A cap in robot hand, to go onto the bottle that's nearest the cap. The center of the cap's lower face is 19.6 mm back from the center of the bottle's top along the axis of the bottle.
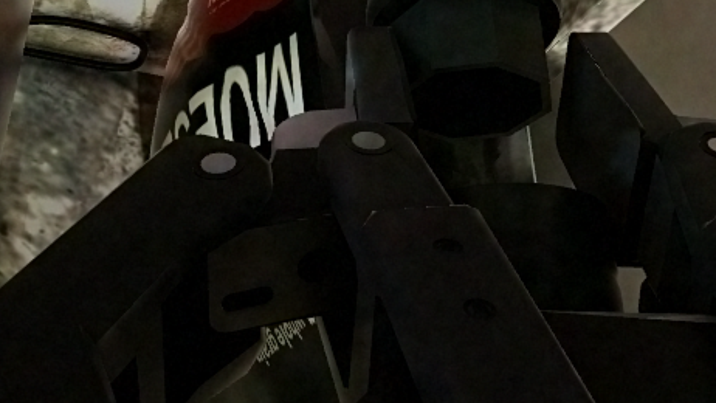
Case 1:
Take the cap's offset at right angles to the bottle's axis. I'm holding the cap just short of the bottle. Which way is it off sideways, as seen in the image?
Right.

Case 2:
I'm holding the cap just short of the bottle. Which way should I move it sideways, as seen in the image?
Left.

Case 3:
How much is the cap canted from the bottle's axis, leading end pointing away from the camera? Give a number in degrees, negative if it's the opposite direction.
-4.0

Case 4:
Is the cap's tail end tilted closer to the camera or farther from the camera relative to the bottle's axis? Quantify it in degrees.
Farther, 4.0 degrees

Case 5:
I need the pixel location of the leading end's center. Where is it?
[498, 220]

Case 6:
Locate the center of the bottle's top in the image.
[473, 104]

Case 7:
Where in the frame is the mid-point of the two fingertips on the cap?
[474, 80]

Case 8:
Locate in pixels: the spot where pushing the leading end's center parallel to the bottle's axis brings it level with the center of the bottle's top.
[484, 103]

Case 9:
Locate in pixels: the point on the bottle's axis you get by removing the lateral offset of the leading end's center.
[485, 221]
